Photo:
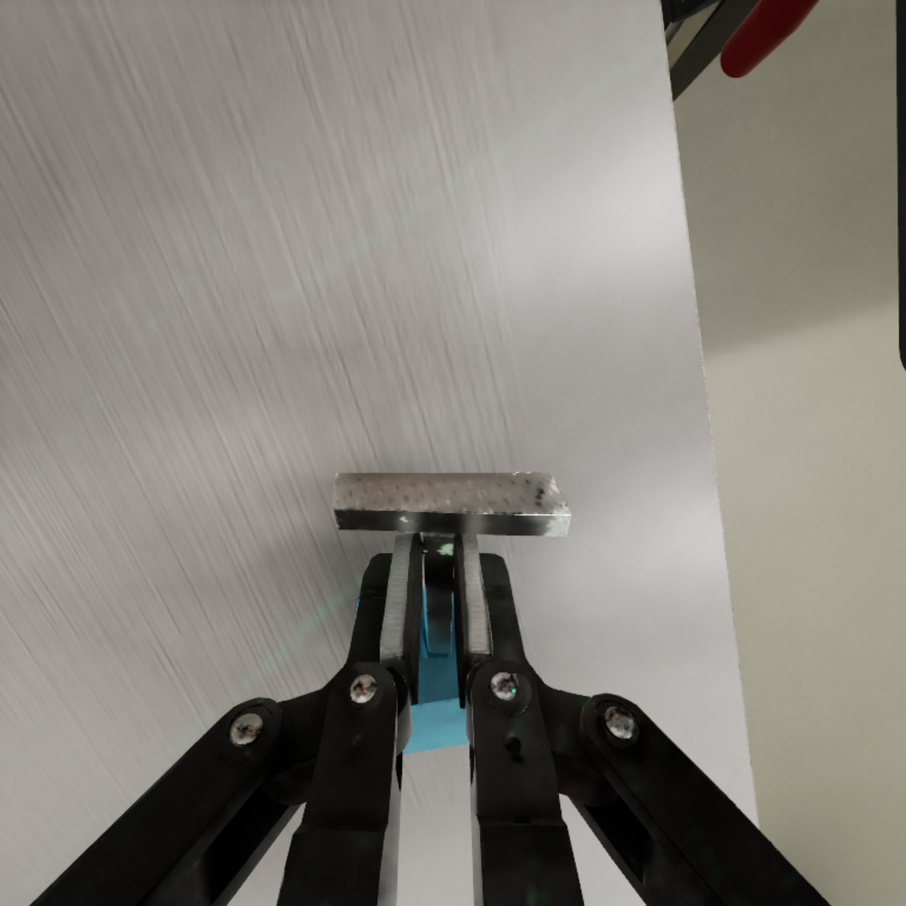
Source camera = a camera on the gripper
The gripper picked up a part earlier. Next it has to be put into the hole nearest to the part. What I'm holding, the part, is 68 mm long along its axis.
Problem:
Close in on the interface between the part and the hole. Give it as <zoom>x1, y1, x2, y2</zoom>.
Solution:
<zoom>330, 530, 500, 700</zoom>
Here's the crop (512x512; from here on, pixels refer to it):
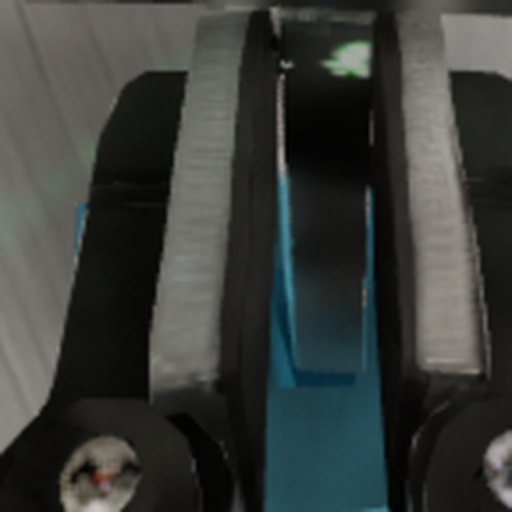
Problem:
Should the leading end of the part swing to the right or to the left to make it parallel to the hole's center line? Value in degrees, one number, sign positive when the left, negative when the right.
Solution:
-6
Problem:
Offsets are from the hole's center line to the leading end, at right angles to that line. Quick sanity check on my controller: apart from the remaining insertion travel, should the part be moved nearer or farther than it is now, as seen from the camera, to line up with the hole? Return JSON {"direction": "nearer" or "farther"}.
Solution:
{"direction": "farther"}
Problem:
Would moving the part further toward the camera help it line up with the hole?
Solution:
No
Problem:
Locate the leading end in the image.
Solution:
(323, 317)
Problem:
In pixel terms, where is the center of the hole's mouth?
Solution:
(307, 323)
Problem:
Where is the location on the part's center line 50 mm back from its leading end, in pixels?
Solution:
(317, 26)
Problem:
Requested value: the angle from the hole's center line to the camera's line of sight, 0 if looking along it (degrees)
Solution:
26°
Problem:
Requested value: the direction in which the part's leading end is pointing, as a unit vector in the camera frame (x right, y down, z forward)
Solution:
[-0.01, 0.78, 0.62]
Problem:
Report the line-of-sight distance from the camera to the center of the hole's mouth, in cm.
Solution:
16.8 cm
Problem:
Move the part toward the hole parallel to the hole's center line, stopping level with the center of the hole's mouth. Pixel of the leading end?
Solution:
(330, 345)
